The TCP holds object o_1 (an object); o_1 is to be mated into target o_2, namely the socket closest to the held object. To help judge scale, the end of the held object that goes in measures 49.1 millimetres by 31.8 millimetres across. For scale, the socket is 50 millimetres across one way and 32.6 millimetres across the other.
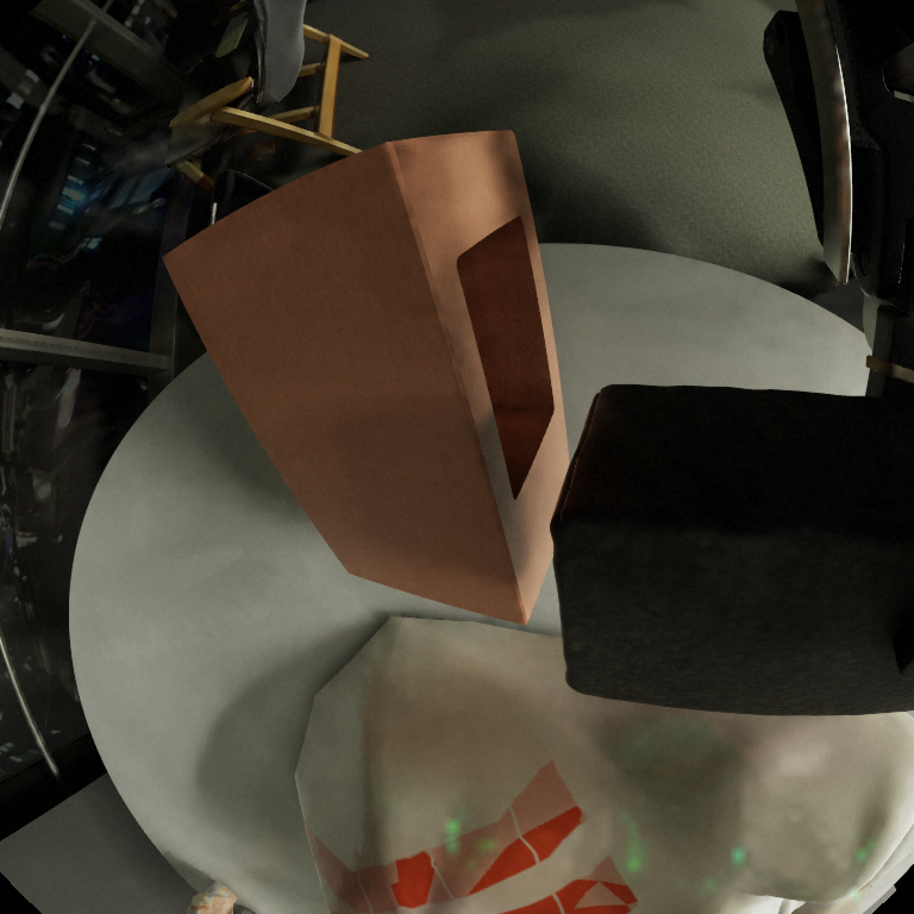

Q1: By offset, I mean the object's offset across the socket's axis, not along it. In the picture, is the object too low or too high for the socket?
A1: It's too low in the picture.
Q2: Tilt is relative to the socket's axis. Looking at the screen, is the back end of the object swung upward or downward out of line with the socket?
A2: upward
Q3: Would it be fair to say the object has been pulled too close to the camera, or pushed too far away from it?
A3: pulled
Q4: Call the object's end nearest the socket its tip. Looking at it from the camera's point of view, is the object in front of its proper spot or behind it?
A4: front
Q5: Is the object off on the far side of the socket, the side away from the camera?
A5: No
